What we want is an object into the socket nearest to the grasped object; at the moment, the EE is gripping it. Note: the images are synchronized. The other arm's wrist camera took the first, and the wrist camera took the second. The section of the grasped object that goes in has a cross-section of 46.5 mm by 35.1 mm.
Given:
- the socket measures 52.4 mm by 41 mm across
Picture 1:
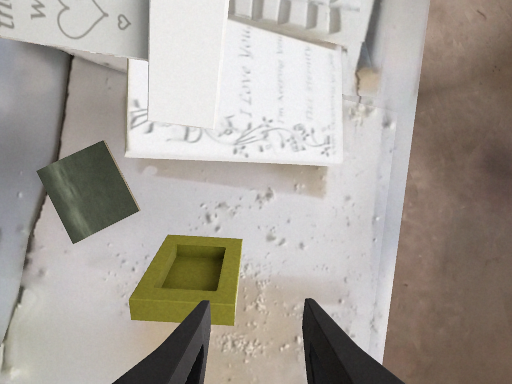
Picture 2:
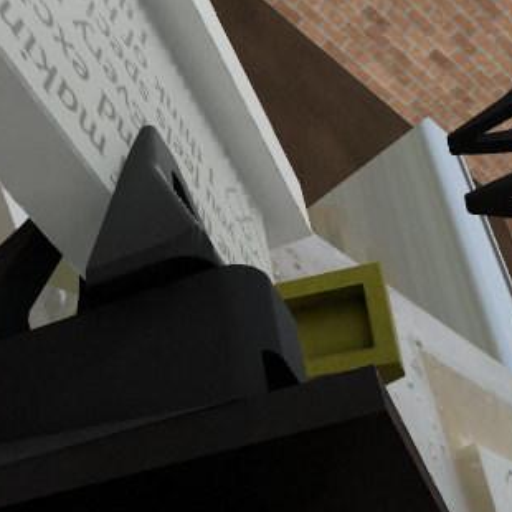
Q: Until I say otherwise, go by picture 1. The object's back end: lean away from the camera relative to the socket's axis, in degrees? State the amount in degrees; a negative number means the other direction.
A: 0.2

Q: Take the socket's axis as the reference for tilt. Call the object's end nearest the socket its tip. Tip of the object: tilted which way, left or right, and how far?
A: 5.2° to the left

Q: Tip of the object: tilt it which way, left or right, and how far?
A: 5.2° to the right

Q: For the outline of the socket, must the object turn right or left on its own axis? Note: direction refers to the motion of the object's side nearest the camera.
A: Left

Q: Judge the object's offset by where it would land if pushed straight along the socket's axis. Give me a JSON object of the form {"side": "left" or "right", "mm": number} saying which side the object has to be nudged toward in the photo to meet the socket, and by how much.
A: {"side": "right", "mm": 2}

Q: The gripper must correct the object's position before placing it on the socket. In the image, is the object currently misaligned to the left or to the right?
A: To the left
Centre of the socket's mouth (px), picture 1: (193, 265)
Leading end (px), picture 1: (186, 120)
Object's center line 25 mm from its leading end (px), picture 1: (189, 76)
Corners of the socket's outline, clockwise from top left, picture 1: (175, 244), (226, 247), (216, 291), (153, 287)
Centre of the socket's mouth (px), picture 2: (322, 322)
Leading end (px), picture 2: (259, 225)
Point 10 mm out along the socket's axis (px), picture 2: (317, 314)
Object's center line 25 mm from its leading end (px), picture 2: (239, 191)
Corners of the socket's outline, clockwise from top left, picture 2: (276, 301), (362, 282), (374, 347), (281, 364)
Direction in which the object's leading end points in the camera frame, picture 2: [0.44, 0.66, 0.60]
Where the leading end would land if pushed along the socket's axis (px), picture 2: (319, 327)
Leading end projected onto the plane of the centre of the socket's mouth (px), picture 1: (190, 263)

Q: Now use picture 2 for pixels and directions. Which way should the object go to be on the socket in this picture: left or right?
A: right
